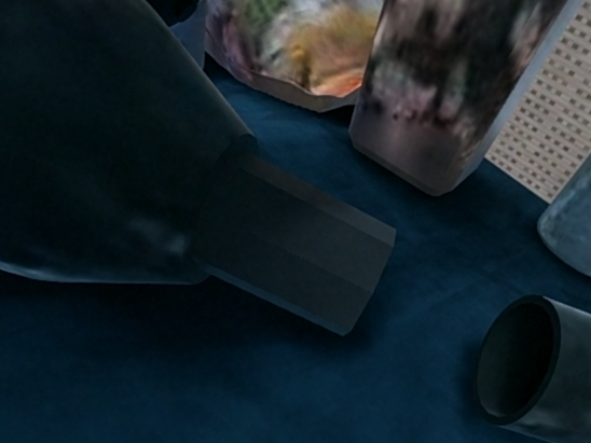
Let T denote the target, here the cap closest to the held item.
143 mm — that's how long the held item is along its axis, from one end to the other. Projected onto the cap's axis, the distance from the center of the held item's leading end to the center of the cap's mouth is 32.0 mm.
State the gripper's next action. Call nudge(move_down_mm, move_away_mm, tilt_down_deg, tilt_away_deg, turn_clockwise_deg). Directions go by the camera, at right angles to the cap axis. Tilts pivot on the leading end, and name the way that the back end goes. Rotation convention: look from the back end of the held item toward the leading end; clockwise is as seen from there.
nudge(4.6, -0.9, 7, -2, 0)

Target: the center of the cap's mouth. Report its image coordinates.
(510, 358)

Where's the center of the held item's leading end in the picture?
(369, 284)

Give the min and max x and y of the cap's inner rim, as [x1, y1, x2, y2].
[477, 303, 553, 416]

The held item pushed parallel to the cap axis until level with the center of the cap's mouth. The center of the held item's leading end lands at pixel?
(516, 336)
